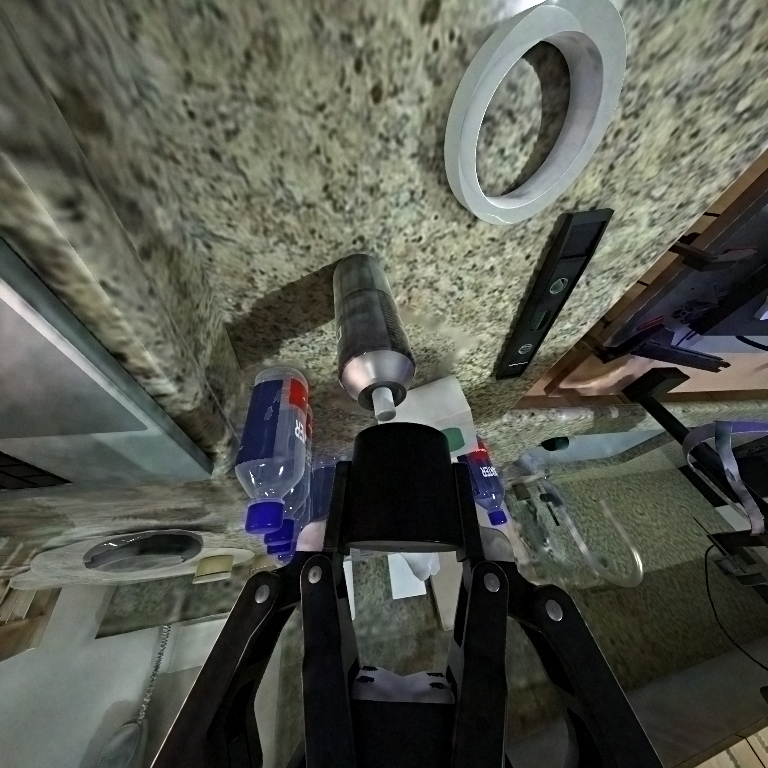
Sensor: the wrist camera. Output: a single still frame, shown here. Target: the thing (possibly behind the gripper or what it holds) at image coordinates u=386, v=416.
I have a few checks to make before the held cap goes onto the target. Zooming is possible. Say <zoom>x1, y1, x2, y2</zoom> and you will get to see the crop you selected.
<zoom>340, 390, 470, 520</zoom>
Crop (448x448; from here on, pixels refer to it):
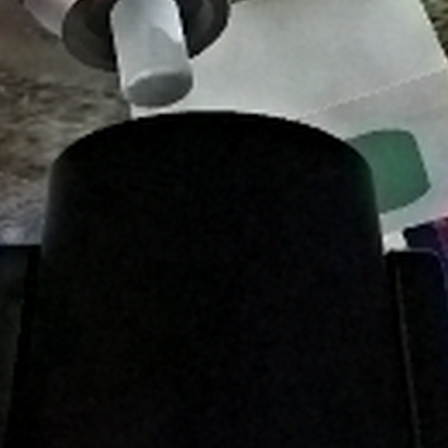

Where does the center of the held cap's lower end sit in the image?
[209, 189]

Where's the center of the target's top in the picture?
[159, 92]

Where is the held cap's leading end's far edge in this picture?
[219, 249]

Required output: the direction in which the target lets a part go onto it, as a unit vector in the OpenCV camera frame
[-0.16, -0.76, 0.63]

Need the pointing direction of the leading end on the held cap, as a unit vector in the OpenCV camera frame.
[0.03, -0.78, 0.62]

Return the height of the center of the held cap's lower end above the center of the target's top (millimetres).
15.6 mm

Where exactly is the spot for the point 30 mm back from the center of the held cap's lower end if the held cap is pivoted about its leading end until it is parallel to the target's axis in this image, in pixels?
[253, 391]

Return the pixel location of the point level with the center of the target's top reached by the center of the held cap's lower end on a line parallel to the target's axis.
[190, 106]

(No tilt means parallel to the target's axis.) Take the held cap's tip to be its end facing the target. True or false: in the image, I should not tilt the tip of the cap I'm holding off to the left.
False

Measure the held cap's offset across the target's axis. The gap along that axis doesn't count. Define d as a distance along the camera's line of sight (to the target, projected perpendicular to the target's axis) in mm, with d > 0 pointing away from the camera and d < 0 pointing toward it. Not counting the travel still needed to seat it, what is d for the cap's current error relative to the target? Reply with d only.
6.4
